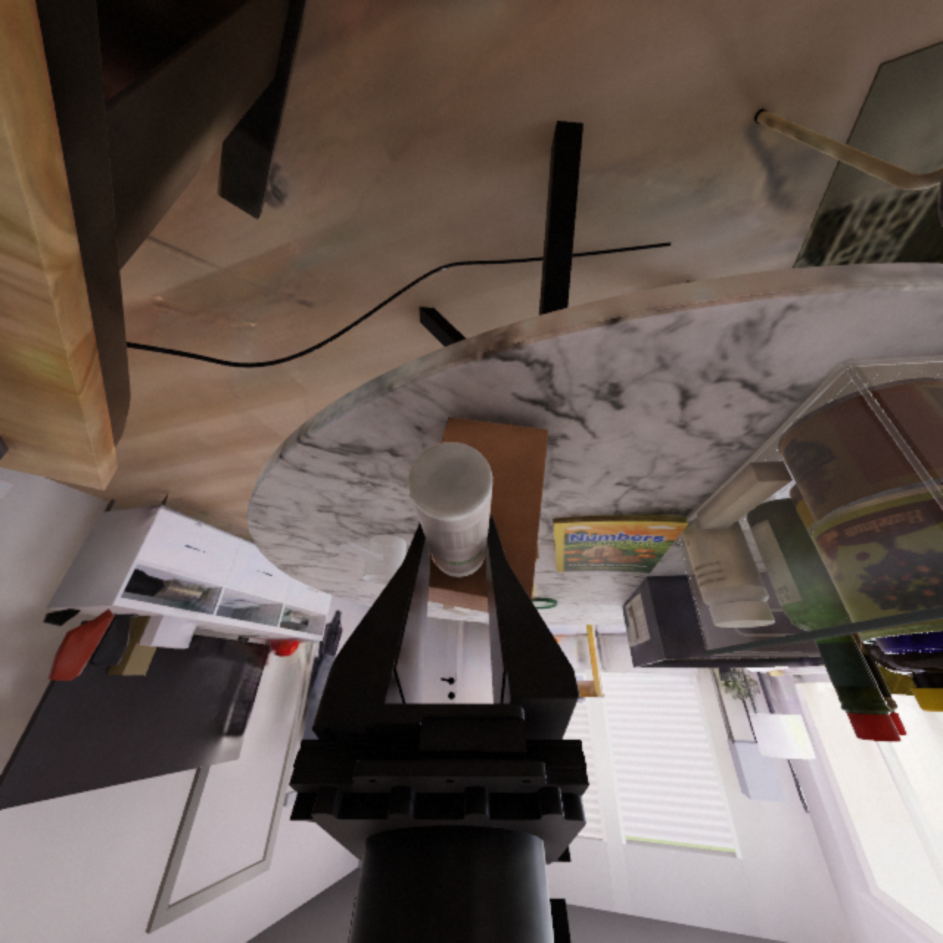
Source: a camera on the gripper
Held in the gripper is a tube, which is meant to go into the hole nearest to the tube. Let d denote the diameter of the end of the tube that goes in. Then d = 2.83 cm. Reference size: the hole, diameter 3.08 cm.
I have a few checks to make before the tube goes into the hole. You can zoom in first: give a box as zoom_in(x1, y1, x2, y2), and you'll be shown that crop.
zoom_in(360, 410, 570, 620)
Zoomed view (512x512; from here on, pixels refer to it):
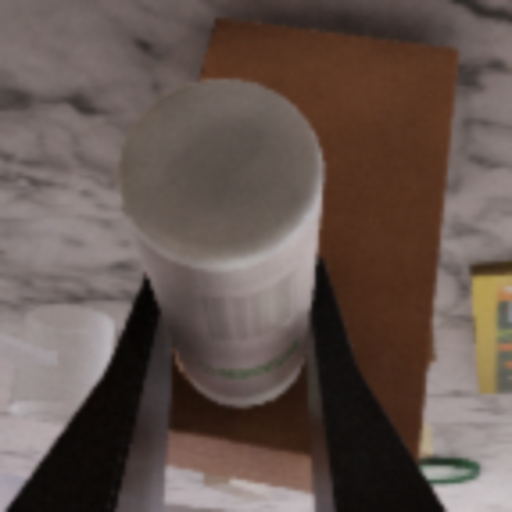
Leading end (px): [242, 341]
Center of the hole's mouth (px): [242, 338]
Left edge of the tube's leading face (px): [178, 352]
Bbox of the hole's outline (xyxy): [173, 274, 310, 407]
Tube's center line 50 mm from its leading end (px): [231, 251]
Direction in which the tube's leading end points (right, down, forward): [0.01, 0.49, 0.87]
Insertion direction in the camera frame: [0.03, 0.51, 0.86]
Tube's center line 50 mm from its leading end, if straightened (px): [226, 244]
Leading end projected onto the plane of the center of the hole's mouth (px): [244, 350]

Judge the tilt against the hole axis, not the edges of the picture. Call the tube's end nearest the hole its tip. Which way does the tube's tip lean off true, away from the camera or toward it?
Away

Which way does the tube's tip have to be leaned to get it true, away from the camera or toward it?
Toward
